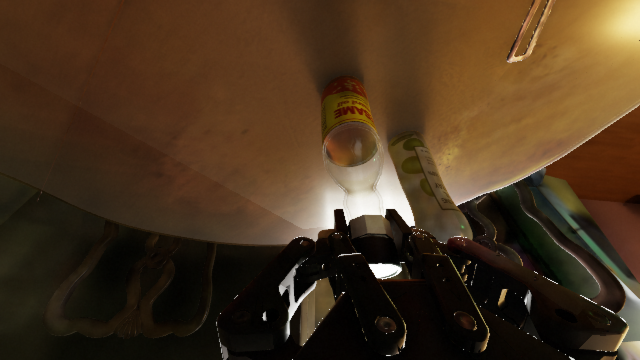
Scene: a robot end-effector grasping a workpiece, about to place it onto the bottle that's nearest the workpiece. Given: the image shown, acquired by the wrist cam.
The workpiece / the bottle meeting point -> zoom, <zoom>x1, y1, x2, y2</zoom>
<zoom>320, 210, 420, 310</zoom>
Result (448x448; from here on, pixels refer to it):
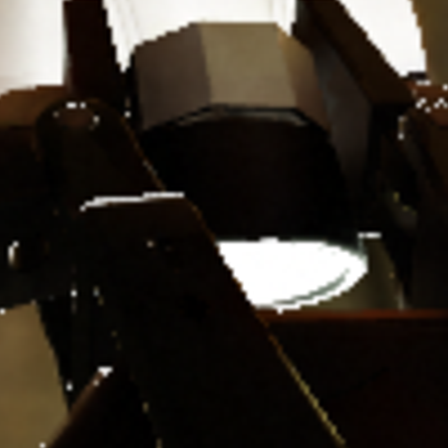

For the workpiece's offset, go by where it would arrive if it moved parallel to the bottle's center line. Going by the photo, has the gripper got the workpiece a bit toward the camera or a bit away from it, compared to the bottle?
A bit away from the camera, 3.7 mm.

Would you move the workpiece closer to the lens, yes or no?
Yes

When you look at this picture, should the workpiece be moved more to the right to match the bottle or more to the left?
right

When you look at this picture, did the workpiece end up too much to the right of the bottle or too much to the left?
left
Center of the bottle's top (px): (228,149)
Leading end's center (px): (218,165)
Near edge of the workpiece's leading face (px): (208,115)
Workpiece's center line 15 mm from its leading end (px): (235,267)
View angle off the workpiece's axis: 67.7 deg

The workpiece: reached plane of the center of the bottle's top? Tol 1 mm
Yes
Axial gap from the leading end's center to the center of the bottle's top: 0.6 mm
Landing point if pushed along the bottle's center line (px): (217,161)
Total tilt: 1.0 deg
